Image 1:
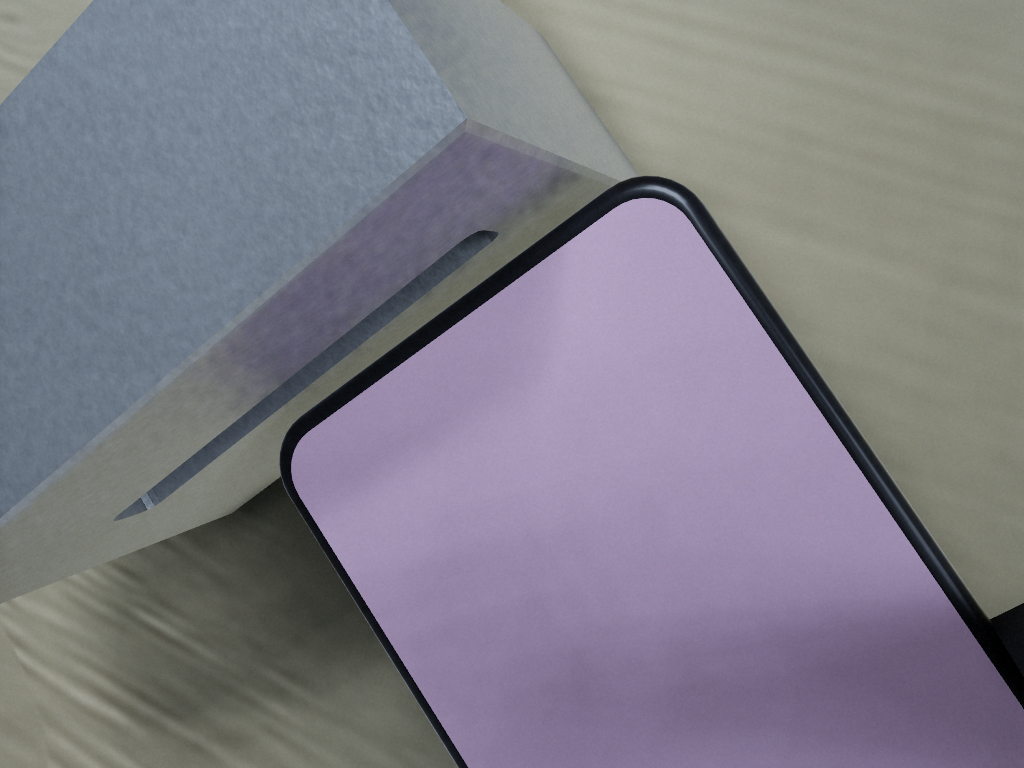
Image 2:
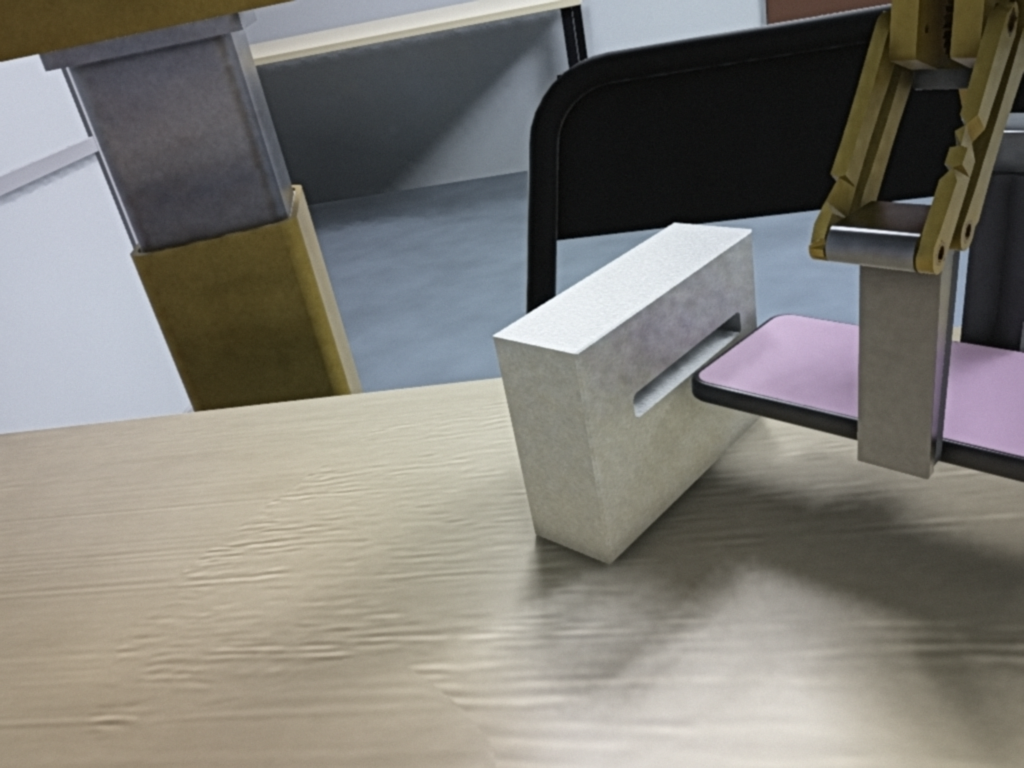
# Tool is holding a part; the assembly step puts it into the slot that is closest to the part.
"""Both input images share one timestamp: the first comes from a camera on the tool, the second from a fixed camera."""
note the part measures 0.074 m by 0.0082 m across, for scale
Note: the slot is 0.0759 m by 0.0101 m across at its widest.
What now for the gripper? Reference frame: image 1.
Turn the part 3 degrees counterclockwise, as seen from its back end. Shift the part 25.2 mm left and 4.6 mm to the far side. Then guide it straight in.
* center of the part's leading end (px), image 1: (450, 308)
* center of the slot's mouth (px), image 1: (292, 387)
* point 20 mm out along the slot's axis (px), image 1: (365, 503)
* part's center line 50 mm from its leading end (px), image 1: (644, 606)
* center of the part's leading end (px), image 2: (732, 351)
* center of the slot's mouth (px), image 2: (691, 361)
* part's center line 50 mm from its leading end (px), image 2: (855, 376)
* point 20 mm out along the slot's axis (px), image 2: (738, 371)
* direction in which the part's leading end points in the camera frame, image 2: [-0.73, -0.21, 0.66]
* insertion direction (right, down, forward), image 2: [-0.73, -0.19, 0.66]
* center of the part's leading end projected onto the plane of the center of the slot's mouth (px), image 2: (725, 350)
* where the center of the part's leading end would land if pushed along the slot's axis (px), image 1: (437, 288)
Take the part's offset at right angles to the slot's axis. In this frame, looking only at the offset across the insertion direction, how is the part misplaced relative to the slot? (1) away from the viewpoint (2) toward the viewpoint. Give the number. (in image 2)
1
